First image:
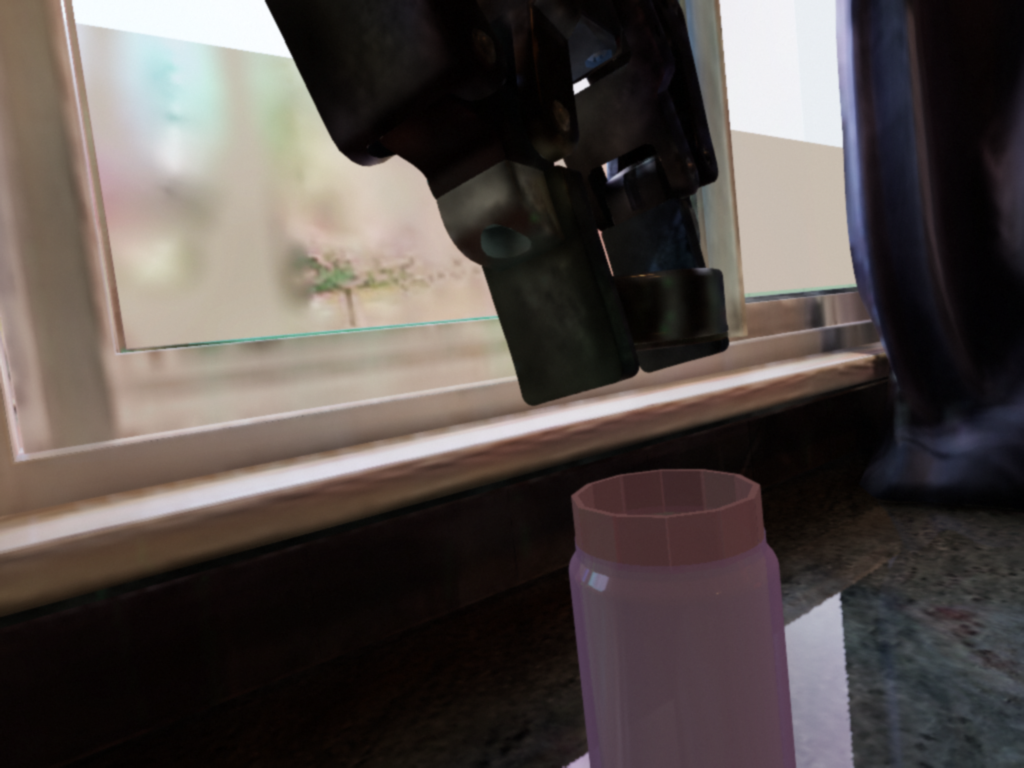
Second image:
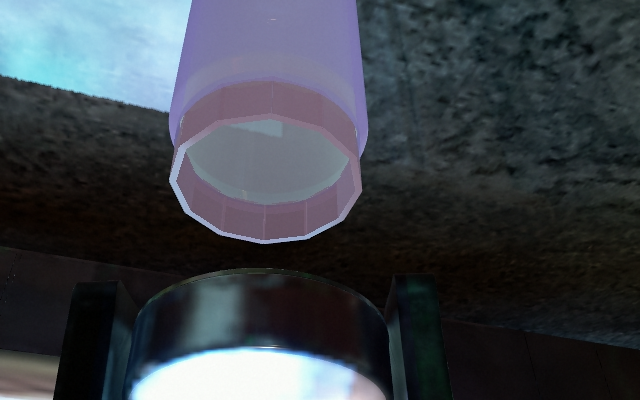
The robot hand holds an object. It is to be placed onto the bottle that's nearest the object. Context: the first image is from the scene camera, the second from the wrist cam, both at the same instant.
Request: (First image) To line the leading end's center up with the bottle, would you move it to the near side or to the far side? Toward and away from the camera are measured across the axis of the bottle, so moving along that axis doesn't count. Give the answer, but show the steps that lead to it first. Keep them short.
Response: The first image: leading end at (618, 348), bottle at (662, 490)
The second image: leading end at (262, 338), bottle at (266, 186)
Let g be the gap along the axis, d the offset away from the first image's camera, and s the offset to the right in the first image
s ≈ -6.1 mm
In the first image it looks 30.3 mm out along the axis: 0.97 g + 0.25 d + 0.01 s = 30.3
In the second image it looks 0.5 mm across the axis (right is positive): -0.86 d - 0.51 s = 0.5
Solving: g = 30.5 mm, d = 3.0 mm
So: near side
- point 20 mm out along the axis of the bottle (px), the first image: (653, 396)
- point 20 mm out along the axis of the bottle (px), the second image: (263, 268)
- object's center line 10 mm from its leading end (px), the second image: (260, 391)
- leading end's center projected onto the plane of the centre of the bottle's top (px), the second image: (268, 208)
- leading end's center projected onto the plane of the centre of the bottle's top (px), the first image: (632, 488)

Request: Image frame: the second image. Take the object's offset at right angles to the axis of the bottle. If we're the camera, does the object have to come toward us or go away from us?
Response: toward us

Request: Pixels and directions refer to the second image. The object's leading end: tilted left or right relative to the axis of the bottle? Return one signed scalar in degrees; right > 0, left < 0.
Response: 0
